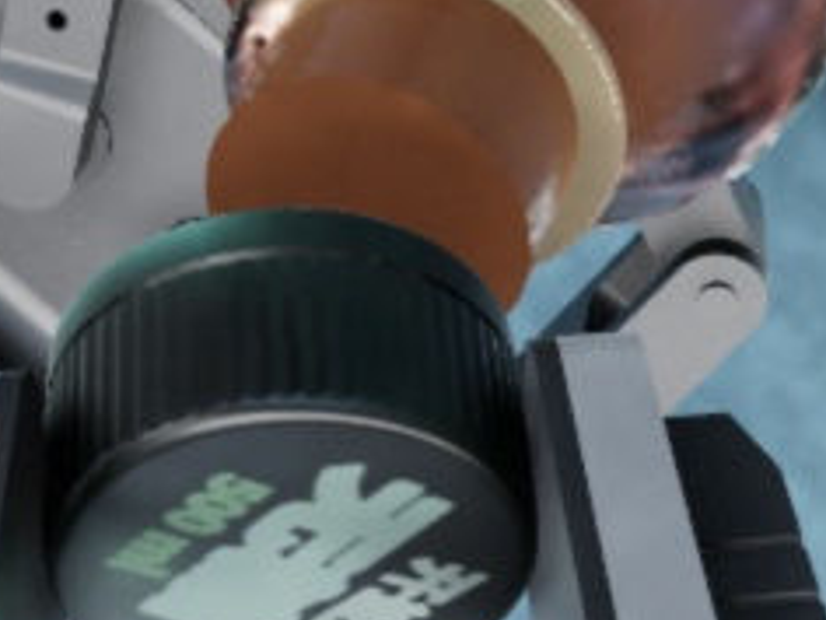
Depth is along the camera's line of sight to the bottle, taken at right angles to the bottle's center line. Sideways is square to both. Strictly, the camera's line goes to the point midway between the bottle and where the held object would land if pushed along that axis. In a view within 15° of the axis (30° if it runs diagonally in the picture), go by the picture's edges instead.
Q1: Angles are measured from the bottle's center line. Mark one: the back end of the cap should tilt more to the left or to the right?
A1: left
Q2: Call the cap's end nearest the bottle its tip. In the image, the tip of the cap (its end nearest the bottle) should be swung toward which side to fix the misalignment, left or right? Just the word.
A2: right
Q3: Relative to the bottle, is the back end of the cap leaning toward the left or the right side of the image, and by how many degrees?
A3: Toward the right side, 22.7 degrees
